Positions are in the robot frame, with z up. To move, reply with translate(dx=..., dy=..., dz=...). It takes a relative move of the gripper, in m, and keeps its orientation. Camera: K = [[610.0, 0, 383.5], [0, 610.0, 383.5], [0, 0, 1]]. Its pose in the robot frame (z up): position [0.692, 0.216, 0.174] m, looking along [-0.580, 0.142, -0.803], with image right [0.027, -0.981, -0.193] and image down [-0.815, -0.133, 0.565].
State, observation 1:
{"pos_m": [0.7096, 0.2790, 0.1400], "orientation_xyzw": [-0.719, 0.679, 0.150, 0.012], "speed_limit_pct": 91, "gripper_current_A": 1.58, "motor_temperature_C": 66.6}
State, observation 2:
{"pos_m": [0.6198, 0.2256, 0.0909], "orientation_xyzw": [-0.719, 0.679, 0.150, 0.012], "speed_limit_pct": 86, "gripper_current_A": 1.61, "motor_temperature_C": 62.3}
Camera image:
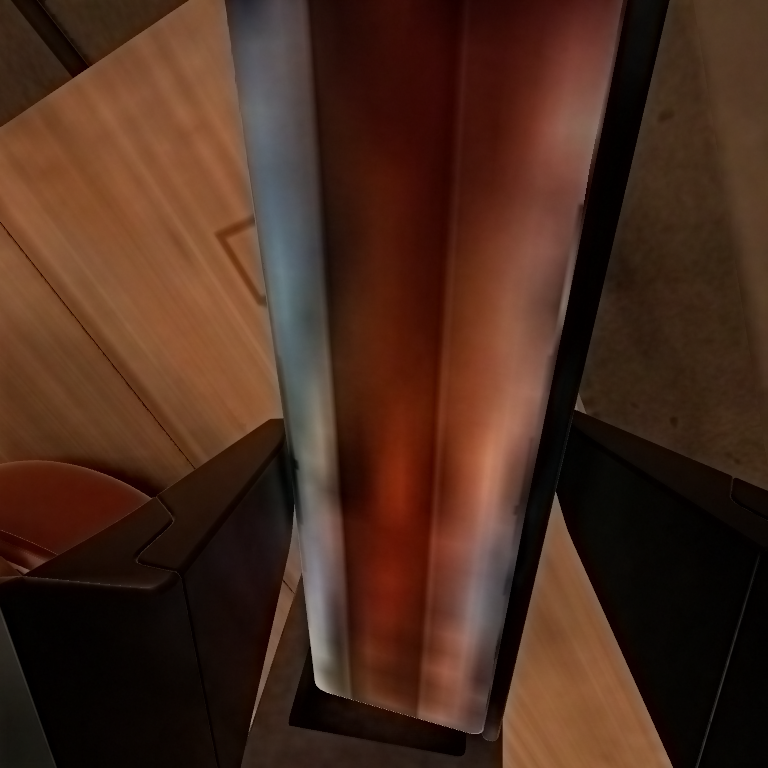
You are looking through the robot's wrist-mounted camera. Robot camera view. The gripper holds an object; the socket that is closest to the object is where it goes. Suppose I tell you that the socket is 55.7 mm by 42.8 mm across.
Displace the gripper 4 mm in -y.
translate(dx=0.0000, dy=-0.0040, dz=0.0000)
